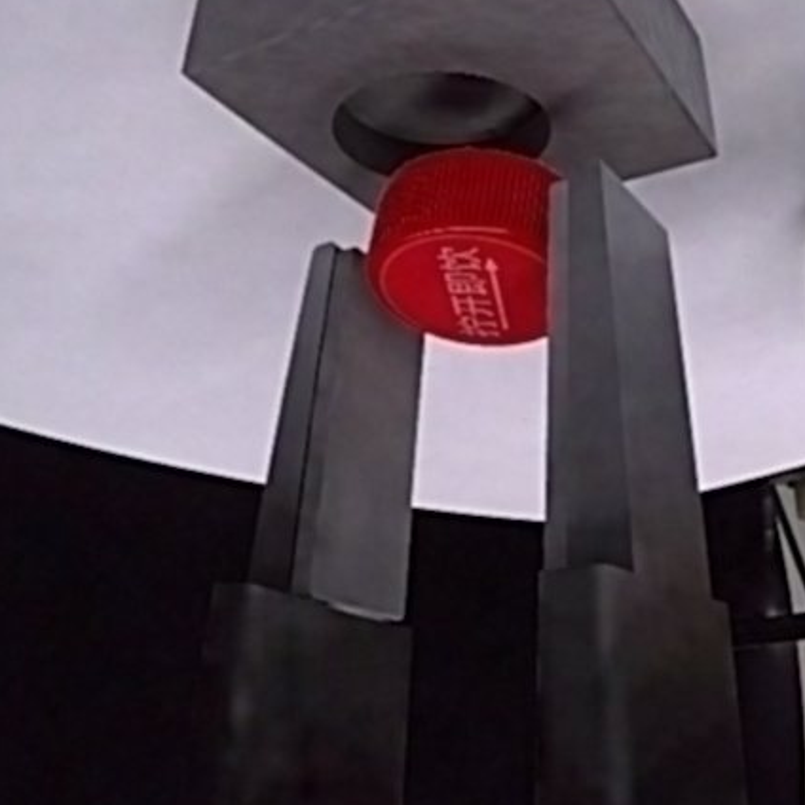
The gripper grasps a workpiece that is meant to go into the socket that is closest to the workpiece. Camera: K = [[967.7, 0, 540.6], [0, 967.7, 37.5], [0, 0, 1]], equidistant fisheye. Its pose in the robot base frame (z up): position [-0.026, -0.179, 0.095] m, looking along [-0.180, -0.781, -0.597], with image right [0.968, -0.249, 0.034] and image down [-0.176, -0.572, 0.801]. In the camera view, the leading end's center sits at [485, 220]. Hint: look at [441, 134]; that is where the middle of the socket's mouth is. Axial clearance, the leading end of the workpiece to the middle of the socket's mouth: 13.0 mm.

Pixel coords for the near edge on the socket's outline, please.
[439, 71]
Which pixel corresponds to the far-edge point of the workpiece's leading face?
[480, 281]
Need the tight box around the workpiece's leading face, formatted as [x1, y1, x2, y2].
[380, 146, 593, 282]
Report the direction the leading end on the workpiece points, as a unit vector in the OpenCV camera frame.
[0.08, -0.64, 0.76]
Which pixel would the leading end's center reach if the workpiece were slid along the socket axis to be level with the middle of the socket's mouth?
[485, 139]
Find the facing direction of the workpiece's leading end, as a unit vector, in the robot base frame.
[0.05, -0.25, -0.97]
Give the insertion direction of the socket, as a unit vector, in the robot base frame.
[0.00, 0.00, -1.00]
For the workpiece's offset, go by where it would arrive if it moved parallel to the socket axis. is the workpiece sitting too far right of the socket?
yes
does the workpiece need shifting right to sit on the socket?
no
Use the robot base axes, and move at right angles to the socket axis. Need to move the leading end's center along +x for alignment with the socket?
no
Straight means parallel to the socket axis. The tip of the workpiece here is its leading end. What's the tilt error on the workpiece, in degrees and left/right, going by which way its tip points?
8° right
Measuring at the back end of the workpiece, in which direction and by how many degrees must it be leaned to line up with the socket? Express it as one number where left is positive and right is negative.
-8°
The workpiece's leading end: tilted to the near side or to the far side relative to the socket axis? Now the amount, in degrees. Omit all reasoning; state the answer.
far side, 13°
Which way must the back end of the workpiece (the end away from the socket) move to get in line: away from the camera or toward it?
Away from the camera
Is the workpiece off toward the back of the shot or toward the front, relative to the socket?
Toward the back
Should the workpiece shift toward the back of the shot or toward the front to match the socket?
Toward the front
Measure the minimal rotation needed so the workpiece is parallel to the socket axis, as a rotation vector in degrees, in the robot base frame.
[15, 3, 0]
